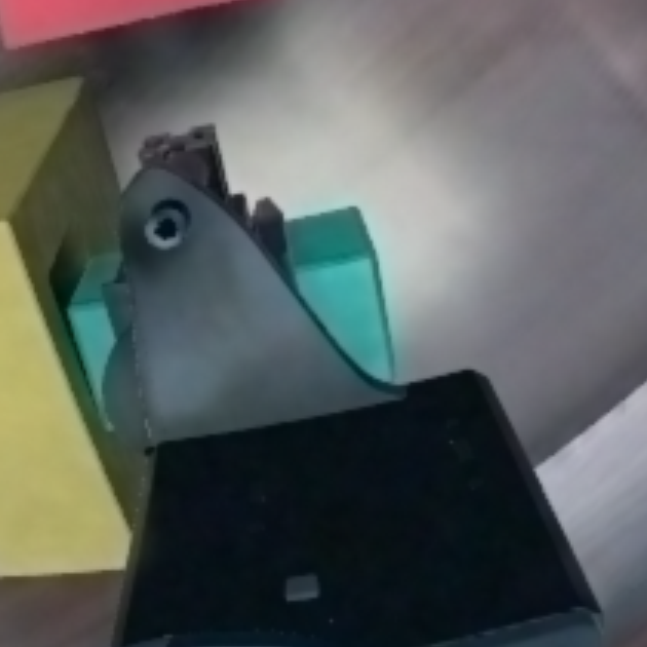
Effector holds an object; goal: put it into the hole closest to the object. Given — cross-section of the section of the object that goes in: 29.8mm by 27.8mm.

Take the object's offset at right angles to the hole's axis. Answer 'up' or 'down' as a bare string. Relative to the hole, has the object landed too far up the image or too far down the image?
down

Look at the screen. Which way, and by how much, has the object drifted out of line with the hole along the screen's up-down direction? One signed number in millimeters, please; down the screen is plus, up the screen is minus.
+7.3 mm
